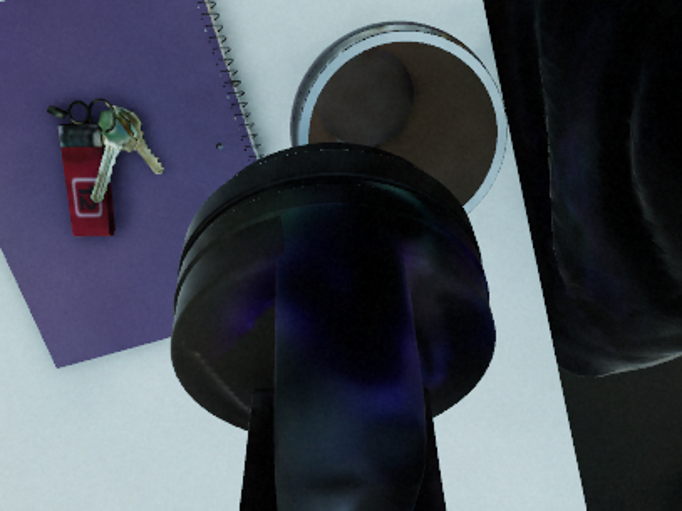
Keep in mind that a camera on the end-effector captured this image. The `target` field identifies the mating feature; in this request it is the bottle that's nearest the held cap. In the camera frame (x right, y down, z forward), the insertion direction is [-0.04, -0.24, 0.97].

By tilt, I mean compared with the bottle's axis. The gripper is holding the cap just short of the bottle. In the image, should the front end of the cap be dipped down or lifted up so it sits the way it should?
down
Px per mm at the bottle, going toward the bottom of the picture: 2.7
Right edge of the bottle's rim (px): [498, 138]
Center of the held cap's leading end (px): [330, 245]
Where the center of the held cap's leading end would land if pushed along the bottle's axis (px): [328, 195]
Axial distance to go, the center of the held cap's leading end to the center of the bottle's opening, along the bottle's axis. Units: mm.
Unclear when looking along the axis: about 45 to 67 mm. A look from the side would help.
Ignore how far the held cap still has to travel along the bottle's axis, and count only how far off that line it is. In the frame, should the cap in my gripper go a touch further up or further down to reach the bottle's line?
up
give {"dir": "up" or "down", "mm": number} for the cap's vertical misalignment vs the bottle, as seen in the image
{"dir": "down", "mm": 21.0}
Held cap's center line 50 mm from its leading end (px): [337, 415]
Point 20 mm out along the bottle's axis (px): [412, 148]
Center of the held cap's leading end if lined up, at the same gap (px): [432, 170]
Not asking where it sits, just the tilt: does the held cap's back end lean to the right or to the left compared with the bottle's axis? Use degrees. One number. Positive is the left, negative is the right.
-1
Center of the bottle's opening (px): [403, 139]
